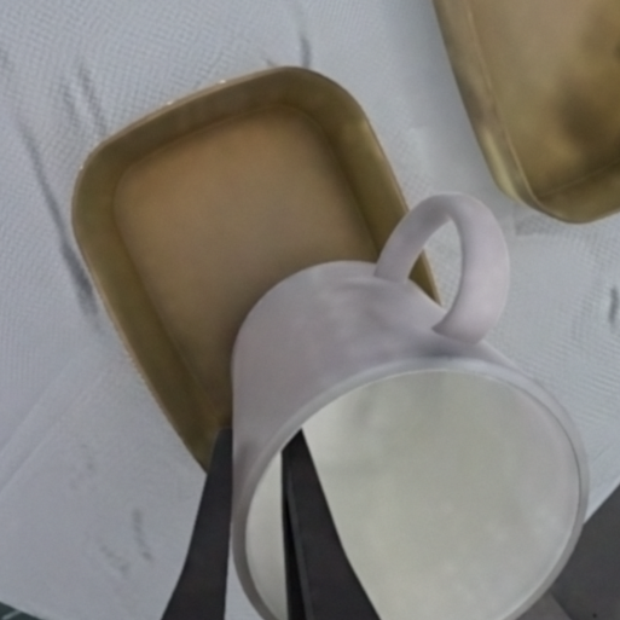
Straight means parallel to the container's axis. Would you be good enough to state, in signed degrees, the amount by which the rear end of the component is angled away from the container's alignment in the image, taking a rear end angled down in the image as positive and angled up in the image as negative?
+2°

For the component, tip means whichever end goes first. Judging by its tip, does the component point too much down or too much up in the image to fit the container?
up

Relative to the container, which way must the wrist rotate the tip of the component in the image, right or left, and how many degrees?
Left, 3 degrees

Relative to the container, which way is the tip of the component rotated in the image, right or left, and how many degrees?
Right, 3 degrees

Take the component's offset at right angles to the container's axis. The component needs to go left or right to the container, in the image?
Left

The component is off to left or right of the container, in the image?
Right

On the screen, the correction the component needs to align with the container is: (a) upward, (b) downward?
(a) upward
